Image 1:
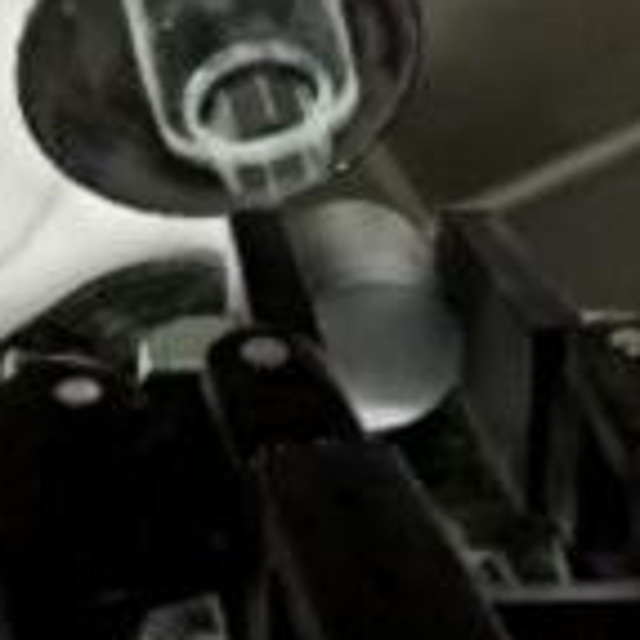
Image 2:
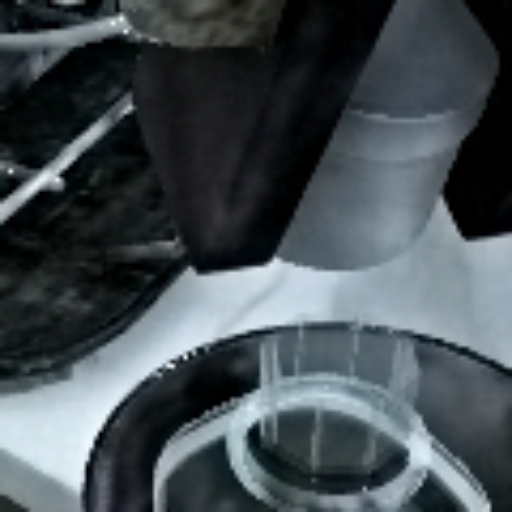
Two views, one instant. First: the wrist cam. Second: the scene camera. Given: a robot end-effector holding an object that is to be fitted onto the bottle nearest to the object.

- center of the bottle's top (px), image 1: [274, 160]
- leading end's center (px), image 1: [344, 272]
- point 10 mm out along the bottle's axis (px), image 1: [288, 207]
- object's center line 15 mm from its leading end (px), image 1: [366, 339]
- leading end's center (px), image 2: [316, 185]
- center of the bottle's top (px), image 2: [340, 356]
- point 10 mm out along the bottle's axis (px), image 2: [350, 283]
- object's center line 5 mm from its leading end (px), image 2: [329, 146]
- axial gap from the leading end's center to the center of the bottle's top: 22.8 mm
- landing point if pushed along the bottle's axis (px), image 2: [297, 364]
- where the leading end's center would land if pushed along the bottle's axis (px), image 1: [307, 160]
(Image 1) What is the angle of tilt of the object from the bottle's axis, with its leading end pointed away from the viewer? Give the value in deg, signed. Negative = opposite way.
14
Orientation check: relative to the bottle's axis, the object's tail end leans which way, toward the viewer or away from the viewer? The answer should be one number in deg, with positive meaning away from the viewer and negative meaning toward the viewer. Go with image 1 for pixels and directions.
-14
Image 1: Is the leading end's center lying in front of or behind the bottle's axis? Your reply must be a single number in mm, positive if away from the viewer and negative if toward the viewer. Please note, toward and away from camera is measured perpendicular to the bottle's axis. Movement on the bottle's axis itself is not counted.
1.8
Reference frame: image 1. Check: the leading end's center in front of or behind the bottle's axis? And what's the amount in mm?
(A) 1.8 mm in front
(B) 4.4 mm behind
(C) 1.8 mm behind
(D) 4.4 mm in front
C
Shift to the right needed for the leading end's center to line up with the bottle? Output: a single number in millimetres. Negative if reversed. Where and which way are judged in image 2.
4.7
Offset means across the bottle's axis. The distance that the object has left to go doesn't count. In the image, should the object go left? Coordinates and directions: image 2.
No
